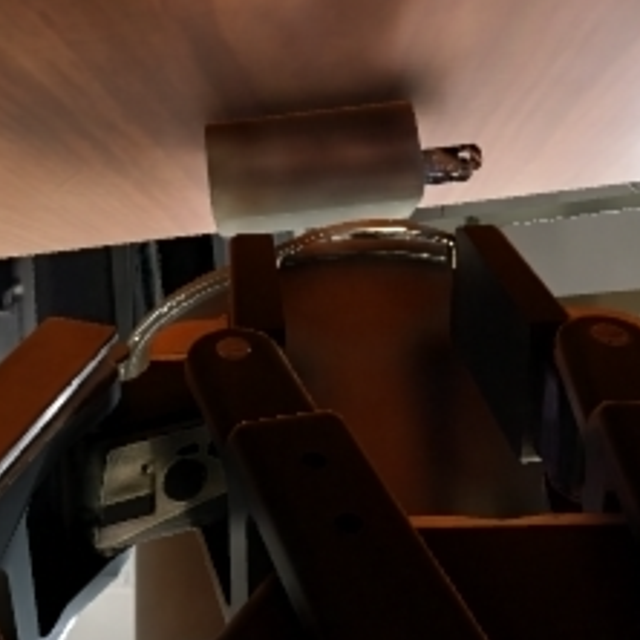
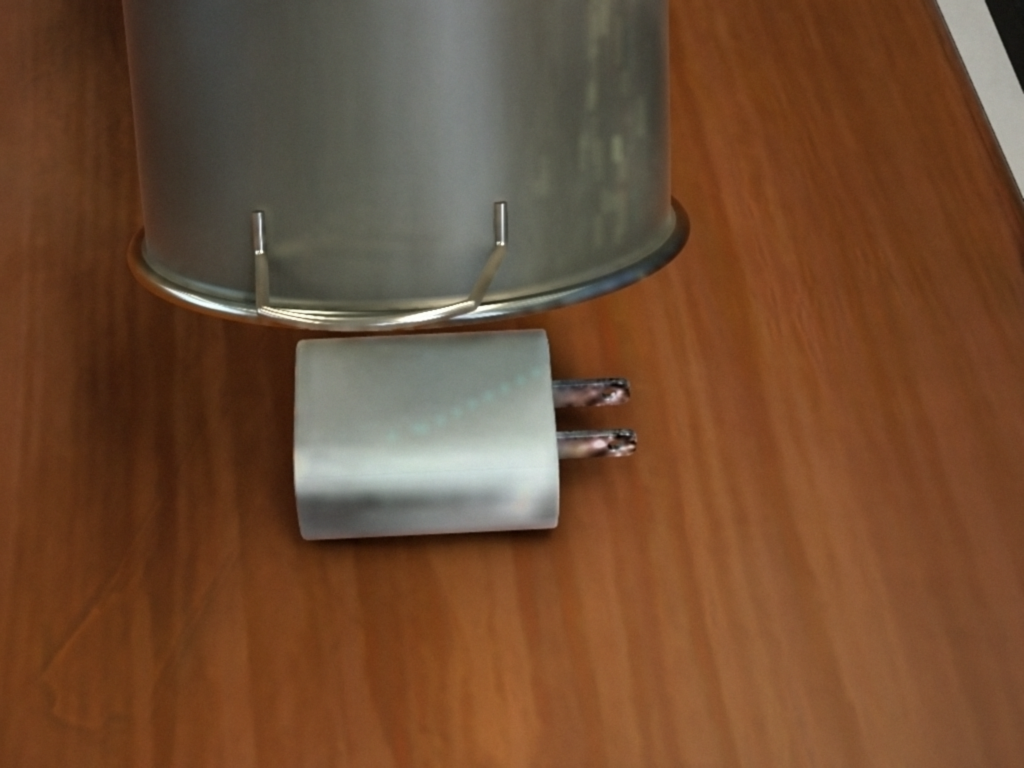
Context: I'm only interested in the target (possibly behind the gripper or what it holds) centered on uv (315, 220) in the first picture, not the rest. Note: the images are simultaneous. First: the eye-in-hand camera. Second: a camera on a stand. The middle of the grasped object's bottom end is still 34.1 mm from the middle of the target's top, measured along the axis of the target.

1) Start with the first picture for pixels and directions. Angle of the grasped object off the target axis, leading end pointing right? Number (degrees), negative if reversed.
-1
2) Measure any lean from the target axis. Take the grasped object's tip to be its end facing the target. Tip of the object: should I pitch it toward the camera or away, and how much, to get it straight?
Toward, 28°
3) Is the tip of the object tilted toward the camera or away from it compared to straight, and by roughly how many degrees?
Away from the camera, 28°
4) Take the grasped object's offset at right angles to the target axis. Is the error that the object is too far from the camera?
No
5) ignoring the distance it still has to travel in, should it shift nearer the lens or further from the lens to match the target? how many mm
further from the lens, 4.6 mm
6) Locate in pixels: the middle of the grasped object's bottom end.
(333, 367)
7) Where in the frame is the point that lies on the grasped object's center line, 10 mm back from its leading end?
(340, 408)
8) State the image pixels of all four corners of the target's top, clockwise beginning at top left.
(211, 220), (426, 197), (409, 219), (219, 240)
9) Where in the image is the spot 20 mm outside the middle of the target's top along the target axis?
(326, 305)
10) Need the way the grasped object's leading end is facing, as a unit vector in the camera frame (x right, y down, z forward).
[-0.03, -0.75, 0.66]
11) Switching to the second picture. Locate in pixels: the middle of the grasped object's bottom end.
(411, 239)
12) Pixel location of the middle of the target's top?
(422, 391)
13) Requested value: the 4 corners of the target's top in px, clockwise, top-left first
(293, 337), (547, 326), (558, 448), (290, 460)
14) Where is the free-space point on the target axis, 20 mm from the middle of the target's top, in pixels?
(417, 316)
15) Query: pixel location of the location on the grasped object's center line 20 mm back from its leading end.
(404, 126)
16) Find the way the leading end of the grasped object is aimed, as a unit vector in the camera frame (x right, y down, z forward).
[0.04, 0.94, 0.35]
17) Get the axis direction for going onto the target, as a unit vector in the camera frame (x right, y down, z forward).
[0.01, 0.67, 0.74]
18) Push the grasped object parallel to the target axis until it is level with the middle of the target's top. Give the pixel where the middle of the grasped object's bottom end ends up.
(419, 372)
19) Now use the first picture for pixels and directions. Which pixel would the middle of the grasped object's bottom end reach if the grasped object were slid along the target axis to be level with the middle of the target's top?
(314, 217)
